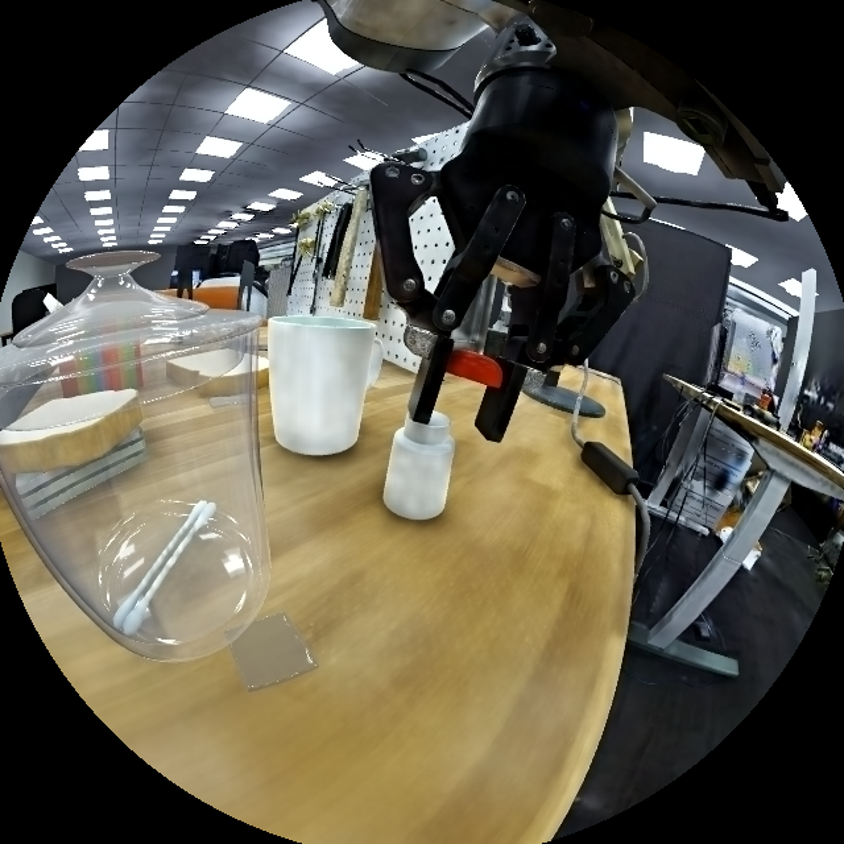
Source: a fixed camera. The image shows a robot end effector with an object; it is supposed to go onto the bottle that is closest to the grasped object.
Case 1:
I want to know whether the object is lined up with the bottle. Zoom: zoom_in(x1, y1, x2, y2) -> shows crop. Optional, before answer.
zoom_in(400, 290, 580, 470)
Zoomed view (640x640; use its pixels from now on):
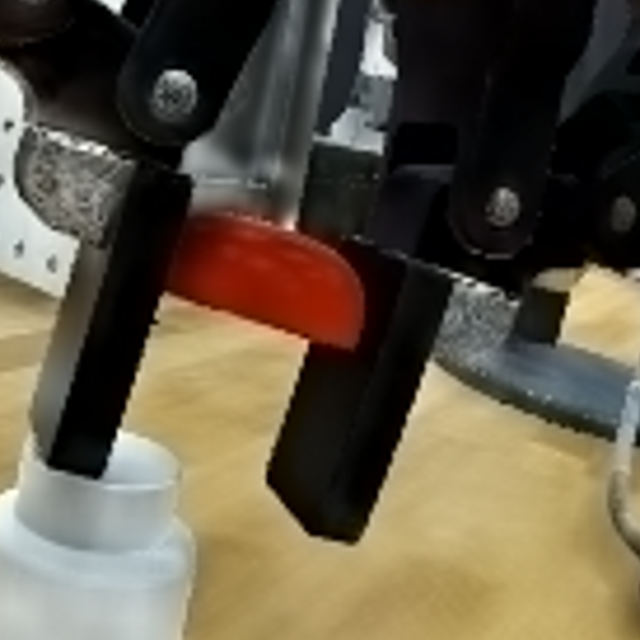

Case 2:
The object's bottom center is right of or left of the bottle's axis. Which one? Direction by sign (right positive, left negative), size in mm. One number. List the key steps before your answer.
Bottom at (244, 316), bottle at (104, 452)
Gap along the axis ≈ 22.4 mm
Pushed straight on, it lands at (210, 477)
Its miss has a component of 109.0 px right
Scale that way ≈ 7.39 px/mm
Offset = 109.0 / 7.39 = 14.7 mm
So: 14.7

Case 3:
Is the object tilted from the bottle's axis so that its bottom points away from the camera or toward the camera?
Toward

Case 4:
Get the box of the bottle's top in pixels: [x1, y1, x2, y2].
[25, 422, 182, 486]

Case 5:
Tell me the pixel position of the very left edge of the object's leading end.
(133, 282)

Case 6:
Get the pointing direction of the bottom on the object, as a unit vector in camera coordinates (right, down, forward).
[-0.28, 0.94, 0.20]

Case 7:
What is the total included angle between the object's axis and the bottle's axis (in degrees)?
12
